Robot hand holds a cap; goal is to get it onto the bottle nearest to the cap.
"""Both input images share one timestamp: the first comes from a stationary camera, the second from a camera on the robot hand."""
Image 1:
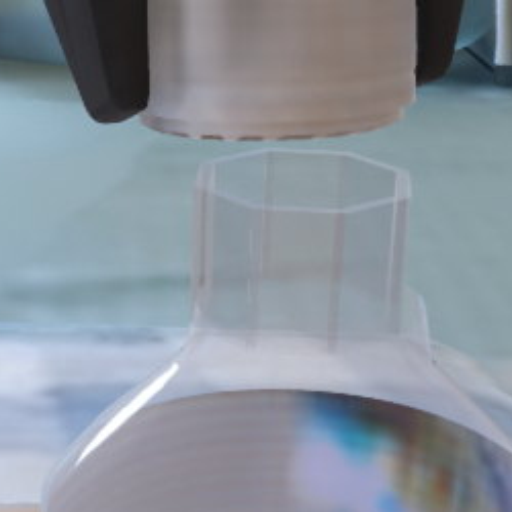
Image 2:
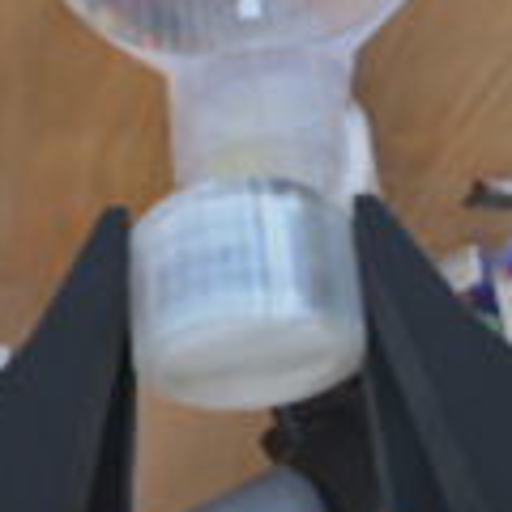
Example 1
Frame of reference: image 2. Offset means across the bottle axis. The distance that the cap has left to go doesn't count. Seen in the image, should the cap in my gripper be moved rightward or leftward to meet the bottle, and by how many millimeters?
Rightward, 4.2 mm
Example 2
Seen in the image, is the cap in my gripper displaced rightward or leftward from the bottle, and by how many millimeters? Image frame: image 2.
Leftward, 4.2 mm
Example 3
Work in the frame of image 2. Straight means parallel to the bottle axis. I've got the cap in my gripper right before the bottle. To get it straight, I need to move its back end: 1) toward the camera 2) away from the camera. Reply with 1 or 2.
2
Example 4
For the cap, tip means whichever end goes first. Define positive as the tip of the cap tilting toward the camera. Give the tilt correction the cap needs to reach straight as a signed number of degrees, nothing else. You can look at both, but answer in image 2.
7
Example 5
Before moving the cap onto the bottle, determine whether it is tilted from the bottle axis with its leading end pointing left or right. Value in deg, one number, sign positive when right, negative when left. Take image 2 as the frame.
0
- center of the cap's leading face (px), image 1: (270, 121)
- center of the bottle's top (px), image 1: (303, 178)
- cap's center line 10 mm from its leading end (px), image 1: (269, 22)
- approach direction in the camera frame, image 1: [-0.02, 0.91, 0.41]
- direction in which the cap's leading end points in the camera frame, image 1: [0.03, 0.95, 0.30]
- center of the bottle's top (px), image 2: (265, 178)
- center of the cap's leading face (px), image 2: (238, 229)
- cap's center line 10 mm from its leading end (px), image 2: (245, 297)
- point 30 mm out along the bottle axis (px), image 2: (291, 402)
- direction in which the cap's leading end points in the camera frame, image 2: [-0.09, -0.75, 0.66]
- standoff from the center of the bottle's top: 6.6 mm
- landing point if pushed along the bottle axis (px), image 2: (233, 184)
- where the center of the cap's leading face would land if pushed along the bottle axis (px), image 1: (268, 183)
